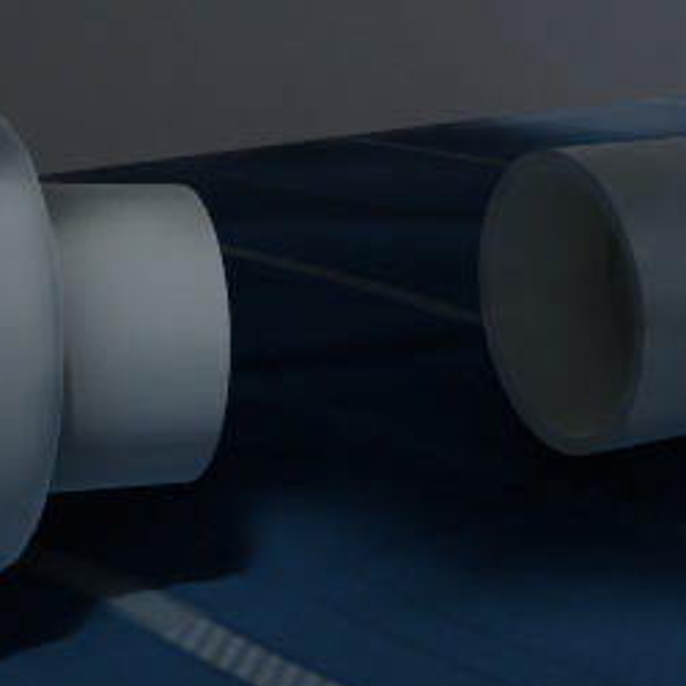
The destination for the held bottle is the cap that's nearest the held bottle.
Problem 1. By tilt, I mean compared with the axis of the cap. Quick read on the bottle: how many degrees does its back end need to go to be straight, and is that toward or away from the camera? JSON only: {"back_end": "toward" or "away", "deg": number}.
{"back_end": "toward", "deg": 4}
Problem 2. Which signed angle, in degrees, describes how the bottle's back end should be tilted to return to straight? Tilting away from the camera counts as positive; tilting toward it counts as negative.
-4°
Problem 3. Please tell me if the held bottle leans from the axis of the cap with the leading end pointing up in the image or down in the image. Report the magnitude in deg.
6° down
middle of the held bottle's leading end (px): (181, 333)
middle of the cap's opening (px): (557, 303)
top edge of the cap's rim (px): (537, 166)
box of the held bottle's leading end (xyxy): [138, 185, 229, 481]
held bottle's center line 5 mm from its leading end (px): (104, 335)
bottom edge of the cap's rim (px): (577, 439)
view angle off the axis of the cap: 59°
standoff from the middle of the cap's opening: 30 mm
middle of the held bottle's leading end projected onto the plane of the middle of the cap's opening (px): (558, 282)
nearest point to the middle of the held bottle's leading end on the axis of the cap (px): (181, 357)
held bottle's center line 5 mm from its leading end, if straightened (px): (107, 343)
